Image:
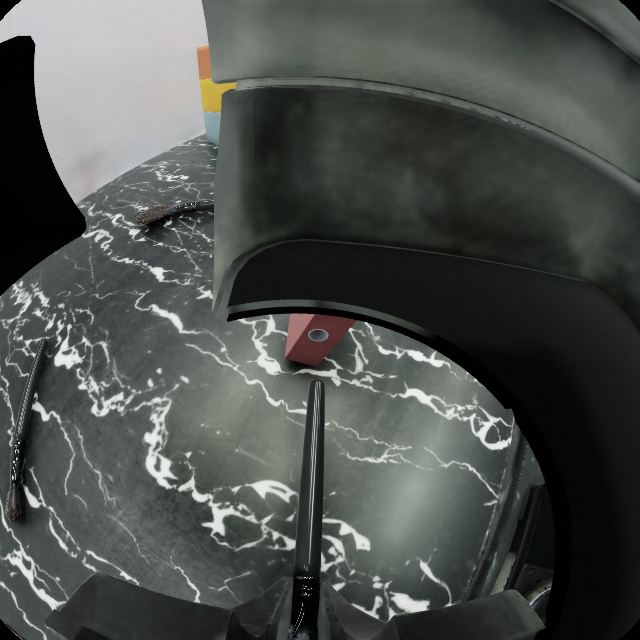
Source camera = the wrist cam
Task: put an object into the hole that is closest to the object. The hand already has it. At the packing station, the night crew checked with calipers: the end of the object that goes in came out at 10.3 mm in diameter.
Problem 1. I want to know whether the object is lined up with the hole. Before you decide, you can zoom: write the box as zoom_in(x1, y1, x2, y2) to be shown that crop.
zoom_in(250, 300, 410, 460)
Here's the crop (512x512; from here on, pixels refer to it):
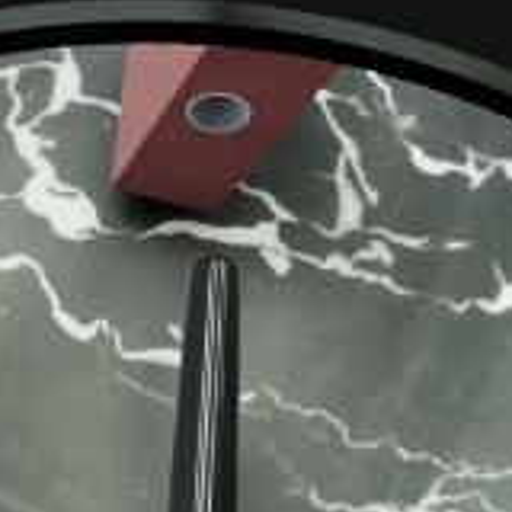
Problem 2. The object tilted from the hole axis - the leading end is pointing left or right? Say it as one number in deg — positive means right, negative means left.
0
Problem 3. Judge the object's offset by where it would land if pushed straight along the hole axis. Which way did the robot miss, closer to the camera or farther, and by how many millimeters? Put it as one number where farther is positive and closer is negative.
+5.0 mm
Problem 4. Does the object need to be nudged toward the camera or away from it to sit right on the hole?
Toward it
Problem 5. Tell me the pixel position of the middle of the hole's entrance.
[218, 113]
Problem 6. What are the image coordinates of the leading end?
[215, 255]
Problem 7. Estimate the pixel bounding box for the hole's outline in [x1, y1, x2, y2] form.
[189, 95, 247, 129]
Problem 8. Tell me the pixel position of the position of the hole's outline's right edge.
[247, 114]
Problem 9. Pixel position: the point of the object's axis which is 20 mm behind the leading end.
[210, 358]
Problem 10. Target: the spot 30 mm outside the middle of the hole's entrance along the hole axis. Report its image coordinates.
[212, 251]
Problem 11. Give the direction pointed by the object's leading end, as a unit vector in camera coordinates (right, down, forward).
[0.04, -0.77, 0.63]
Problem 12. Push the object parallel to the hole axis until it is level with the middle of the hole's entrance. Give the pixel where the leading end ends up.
[220, 128]
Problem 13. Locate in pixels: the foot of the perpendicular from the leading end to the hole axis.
[212, 241]
